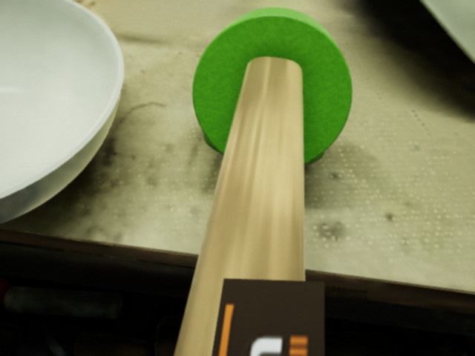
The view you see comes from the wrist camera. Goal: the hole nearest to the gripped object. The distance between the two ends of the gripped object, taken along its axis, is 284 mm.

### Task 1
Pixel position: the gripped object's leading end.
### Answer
(273, 76)
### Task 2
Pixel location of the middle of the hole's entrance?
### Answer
(271, 98)
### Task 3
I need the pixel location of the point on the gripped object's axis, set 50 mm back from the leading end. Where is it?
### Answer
(266, 138)
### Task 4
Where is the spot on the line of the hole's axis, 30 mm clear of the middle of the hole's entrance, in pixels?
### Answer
(268, 120)
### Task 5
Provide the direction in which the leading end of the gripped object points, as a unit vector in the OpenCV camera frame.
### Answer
[0.11, -0.54, 0.83]
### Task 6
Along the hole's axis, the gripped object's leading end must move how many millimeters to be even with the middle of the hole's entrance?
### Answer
4.5 mm
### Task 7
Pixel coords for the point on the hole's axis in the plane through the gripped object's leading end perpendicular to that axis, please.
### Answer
(270, 101)
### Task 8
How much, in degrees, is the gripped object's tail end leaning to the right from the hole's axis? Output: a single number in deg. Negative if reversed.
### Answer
-1
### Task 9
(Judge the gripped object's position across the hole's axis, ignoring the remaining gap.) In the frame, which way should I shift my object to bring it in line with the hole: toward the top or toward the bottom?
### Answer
bottom
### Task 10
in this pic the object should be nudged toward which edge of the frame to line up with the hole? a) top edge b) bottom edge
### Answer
b
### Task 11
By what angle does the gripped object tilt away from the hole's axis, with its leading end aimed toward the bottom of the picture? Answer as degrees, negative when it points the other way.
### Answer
-9
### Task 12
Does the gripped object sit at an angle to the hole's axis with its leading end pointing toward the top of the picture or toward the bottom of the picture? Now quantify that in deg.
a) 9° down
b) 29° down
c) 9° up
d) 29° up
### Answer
c
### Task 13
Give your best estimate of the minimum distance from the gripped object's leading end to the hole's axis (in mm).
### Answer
9.6 mm
